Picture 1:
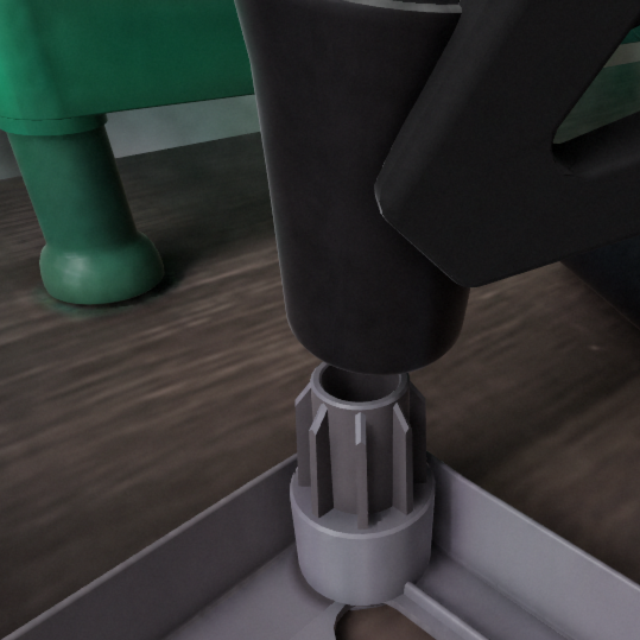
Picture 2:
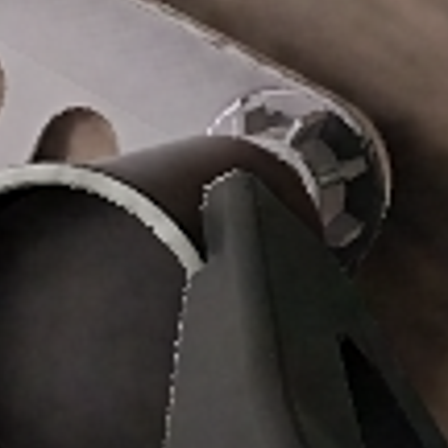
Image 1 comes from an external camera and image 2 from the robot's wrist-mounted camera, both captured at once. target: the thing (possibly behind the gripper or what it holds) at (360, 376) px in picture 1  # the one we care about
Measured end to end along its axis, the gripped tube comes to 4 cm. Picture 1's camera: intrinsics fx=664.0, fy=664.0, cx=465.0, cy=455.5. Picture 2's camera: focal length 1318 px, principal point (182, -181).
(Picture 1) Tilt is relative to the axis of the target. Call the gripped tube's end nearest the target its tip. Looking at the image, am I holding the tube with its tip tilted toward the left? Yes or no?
Yes
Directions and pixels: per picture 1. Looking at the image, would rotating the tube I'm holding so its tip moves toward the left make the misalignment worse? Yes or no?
Yes
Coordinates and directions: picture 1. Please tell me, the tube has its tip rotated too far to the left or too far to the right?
Too far to the left.
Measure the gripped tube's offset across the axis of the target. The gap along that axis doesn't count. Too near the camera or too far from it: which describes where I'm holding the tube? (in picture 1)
Too near the camera.
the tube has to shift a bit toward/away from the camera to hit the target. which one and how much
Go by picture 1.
away, 3 mm
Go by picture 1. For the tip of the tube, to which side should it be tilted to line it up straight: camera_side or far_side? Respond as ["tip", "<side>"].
["tip", "camera_side"]
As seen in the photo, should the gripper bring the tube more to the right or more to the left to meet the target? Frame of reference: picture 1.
It should bring it more to the left.
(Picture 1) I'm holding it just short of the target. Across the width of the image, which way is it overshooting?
To the right.
